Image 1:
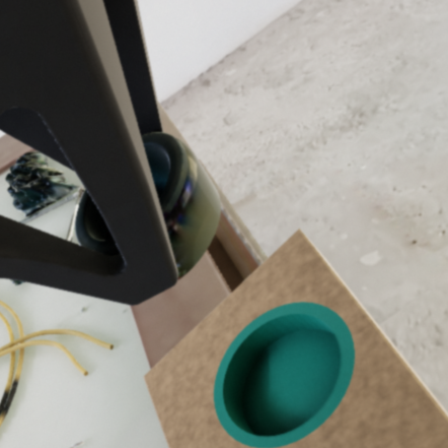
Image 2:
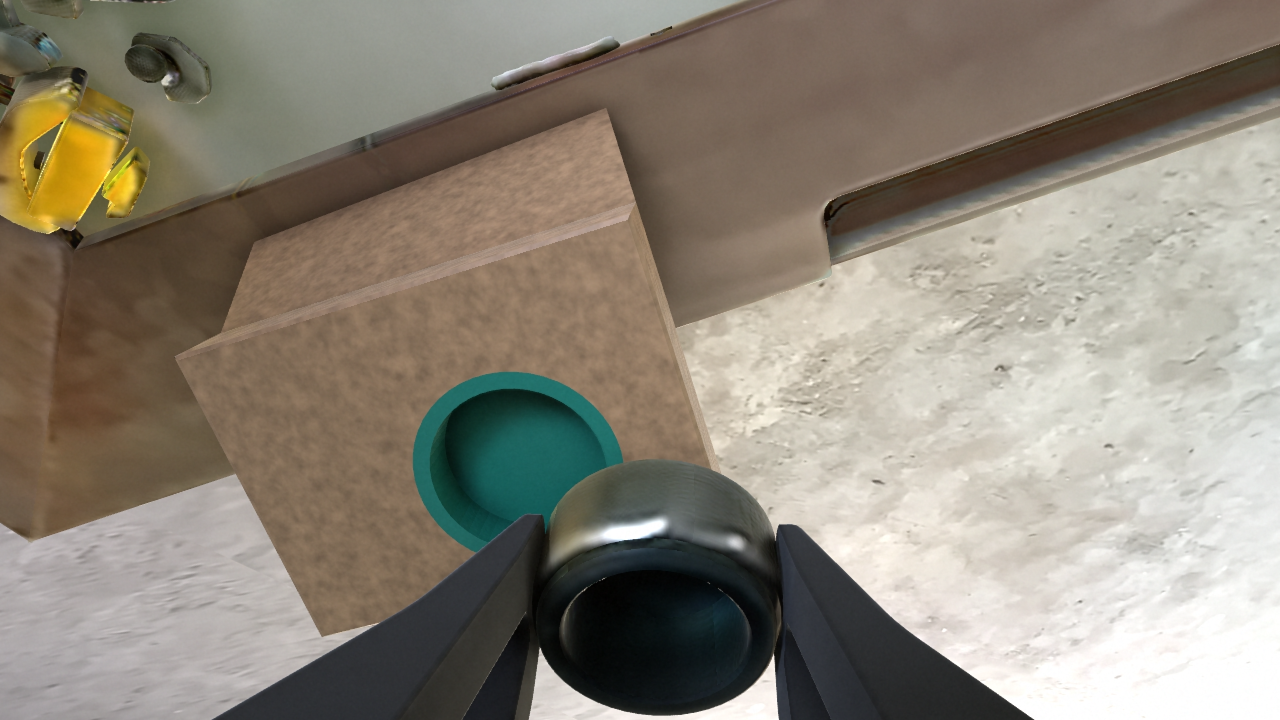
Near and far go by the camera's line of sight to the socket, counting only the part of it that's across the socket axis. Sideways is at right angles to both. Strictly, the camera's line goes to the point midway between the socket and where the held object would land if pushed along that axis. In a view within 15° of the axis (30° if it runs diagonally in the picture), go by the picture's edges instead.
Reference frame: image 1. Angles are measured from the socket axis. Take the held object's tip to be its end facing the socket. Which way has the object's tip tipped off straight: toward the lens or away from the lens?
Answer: Away from the lens, by 6°.
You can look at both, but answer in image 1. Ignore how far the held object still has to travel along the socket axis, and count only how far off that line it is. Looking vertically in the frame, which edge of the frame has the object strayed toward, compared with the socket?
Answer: The top edge
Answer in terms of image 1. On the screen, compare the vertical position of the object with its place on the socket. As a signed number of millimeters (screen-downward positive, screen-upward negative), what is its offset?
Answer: -10.9 mm
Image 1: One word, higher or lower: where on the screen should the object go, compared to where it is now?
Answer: lower
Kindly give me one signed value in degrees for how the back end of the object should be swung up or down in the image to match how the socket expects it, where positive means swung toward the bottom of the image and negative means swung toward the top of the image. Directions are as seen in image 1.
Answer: +9°
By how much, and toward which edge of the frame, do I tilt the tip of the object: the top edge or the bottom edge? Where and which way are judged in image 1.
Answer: 9° toward the top edge
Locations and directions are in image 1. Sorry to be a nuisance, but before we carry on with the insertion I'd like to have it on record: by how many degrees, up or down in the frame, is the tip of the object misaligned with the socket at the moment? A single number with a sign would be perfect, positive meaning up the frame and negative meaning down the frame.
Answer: -9°
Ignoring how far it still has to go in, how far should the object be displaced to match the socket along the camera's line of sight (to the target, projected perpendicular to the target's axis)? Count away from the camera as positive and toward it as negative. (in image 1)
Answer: -29.6 mm
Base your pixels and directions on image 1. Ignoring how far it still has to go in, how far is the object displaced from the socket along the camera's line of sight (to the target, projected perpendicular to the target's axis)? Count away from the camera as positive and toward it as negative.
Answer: +29.6 mm
